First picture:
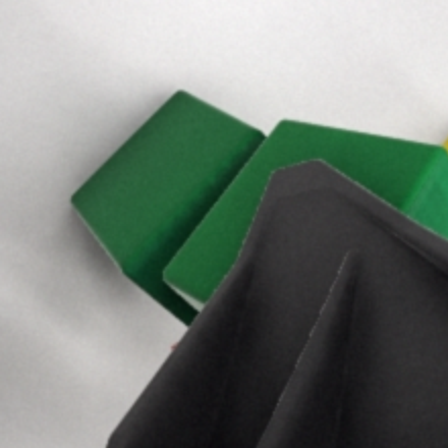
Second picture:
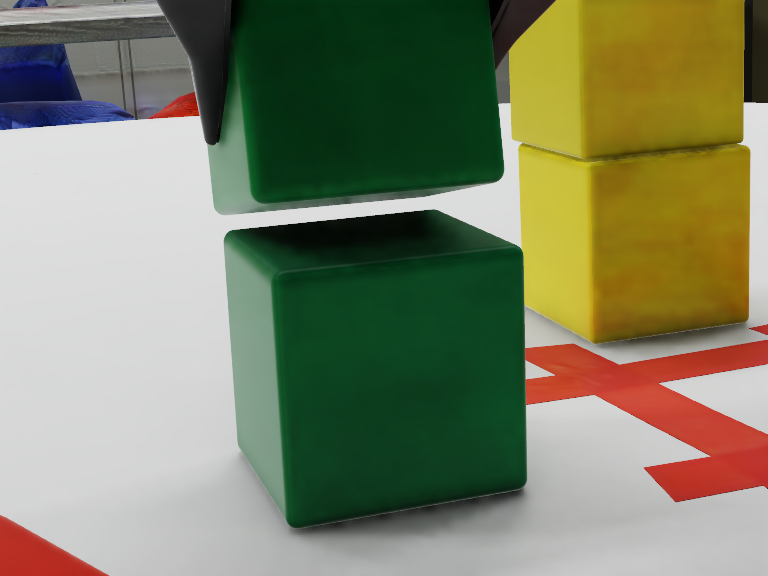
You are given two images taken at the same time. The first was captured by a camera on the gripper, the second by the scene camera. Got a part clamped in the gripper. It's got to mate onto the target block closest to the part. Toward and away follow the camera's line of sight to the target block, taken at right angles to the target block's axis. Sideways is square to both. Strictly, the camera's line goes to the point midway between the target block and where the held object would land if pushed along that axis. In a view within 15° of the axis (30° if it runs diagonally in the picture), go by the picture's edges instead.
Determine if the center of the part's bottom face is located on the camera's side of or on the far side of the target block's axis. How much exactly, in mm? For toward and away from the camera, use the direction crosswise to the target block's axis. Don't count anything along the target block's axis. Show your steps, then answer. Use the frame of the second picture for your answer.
The second picture: leading end at (352, 200), target block at (364, 235)
The first picture: leading end at (272, 250), target block at (246, 256)
Let g be the gap along the axis, d the offset away from the second picture's camera, and s the offset to the right in the second picture
s ≈ -2.1 mm
In the second picture it looks 7.4 mm out along the axis: 0.98 g + 0.19 d = 7.4
In the first picture it looks -5.5 mm across the axis (down is positive): -0.94 d + 0.35 s = -5.5
Solving: g = 6.6 mm, d = 5.1 mm
Final answer: far side, 5.1 mm
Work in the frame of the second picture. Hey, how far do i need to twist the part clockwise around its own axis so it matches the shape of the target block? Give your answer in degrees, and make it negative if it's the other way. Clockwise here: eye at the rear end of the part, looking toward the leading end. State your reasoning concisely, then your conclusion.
Across its leading end, its midline runs from (232, 211) to (466, 189)
Matched to the target block, that would run from (233, 211) to (465, 189)
So it's rolled about 1° clockwise
Final answer: -1
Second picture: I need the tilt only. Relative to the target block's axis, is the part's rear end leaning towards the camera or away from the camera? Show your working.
If it were straight, the part would be seen about 80° from end-on
It's seen about 92° from end-on
Its rear end leans 92 - 80 = 12° away from the camera, so its leading end points towards the camera
Final answer: away
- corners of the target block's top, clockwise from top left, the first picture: (262, 130), (348, 240), (233, 363), (122, 273)
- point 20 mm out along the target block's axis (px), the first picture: (287, 291)
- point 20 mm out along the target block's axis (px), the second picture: (359, 137)
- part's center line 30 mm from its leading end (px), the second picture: (337, 53)
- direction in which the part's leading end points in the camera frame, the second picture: [0.10, 0.99, 0.03]
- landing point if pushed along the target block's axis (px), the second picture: (354, 231)
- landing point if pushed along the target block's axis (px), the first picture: (259, 240)
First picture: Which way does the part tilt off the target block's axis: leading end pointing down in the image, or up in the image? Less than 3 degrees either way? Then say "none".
down
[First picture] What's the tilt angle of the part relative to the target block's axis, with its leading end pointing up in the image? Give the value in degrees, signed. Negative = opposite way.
-12
